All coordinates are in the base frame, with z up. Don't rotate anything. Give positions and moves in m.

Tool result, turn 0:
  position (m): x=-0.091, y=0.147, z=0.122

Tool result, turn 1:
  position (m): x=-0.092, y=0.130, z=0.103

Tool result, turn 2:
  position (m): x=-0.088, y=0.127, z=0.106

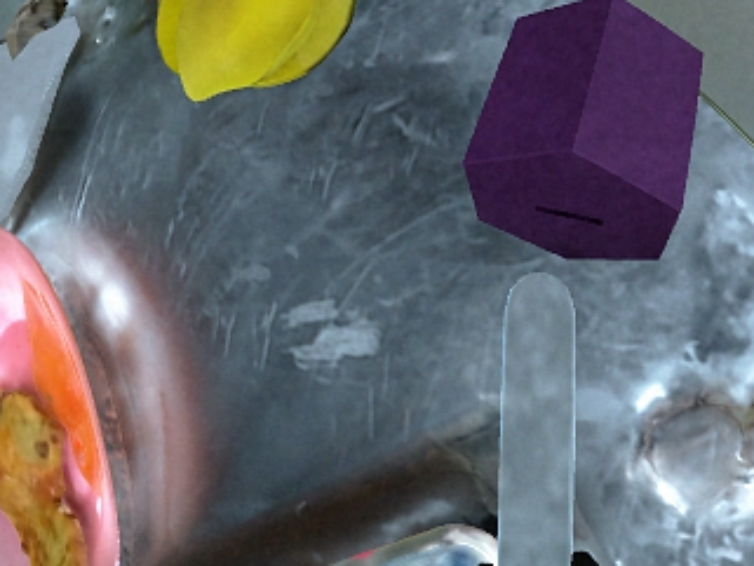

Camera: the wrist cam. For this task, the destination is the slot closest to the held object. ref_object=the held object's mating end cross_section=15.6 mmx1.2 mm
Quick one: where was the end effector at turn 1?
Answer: x=-0.092, y=0.130, z=0.103
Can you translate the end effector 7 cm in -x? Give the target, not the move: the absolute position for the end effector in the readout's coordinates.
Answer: x=-0.158, y=0.127, z=0.106
